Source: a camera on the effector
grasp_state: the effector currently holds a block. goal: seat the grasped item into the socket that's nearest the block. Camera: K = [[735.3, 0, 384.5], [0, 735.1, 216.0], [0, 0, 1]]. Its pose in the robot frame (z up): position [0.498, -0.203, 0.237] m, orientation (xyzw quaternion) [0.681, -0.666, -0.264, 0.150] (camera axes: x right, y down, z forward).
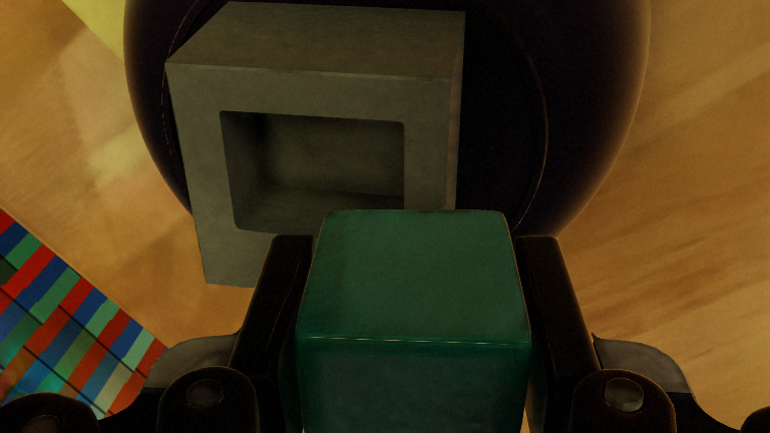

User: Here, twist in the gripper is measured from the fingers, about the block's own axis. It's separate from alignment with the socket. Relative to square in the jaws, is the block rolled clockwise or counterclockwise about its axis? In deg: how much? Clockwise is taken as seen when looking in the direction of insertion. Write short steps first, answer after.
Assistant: Across its leading end, its midline runs from [327, 261] to [504, 264]
Square in the fingers, that would run from [327, 262] to [504, 263]
So it's rolled about 1° clockwise
Final answer: 1° clockwise

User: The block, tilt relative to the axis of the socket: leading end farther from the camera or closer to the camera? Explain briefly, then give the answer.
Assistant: If it were straight, the block would be seen about 38° from end-on
It's seen about 37° from end-on
Its back end leans 38 - 37 = 1° closer to the camera, so its leading end points farther from the camera
Final answer: farther

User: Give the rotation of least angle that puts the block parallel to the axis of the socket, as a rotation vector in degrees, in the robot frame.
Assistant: [-6, 0, 0]

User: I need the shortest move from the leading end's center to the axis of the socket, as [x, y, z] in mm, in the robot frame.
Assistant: [2.3, 24.9, 0.0]

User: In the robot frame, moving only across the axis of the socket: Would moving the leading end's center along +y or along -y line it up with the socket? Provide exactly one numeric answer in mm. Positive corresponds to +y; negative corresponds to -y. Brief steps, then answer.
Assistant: Move right ≈ -24.4 mm, along [-0.30, -0.95, 0.00]
Move farther from the camera ≈ 5.4 mm, along [-0.95, 0.30, 0.00]
y: -24.4 × -0.95 + 5.4 × 0.3 = 24.8 mm
Final answer: 24.8

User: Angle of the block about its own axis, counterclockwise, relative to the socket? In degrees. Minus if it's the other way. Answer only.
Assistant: 0

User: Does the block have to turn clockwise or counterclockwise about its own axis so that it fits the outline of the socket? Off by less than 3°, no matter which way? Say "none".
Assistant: none

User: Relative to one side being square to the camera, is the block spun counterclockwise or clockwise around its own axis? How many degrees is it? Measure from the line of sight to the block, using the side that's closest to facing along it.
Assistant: 1° counterclockwise

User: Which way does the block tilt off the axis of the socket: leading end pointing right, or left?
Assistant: left
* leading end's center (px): [415, 262]
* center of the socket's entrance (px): [314, 180]
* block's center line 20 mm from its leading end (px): [413, 337]
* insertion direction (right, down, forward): [0.16, -0.56, 0.82]
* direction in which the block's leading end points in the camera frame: [0.05, -0.56, 0.83]
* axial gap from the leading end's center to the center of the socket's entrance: 23.3 mm
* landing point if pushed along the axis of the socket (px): [429, 196]
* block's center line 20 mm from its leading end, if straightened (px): [400, 336]
